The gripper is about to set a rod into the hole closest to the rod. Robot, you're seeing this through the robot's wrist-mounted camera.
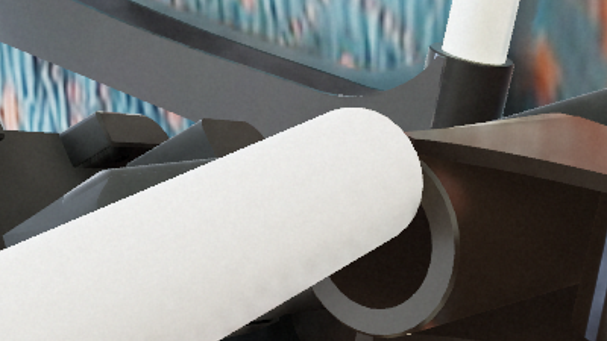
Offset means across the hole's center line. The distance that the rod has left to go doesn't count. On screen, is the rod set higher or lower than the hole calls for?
higher

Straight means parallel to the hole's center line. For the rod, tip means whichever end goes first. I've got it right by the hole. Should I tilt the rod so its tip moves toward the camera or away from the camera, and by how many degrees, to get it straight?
Tip toward the camera, 9°

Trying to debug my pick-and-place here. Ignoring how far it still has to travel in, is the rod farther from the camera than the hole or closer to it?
Closer

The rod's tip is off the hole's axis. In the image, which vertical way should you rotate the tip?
Down

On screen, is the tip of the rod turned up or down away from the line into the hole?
up
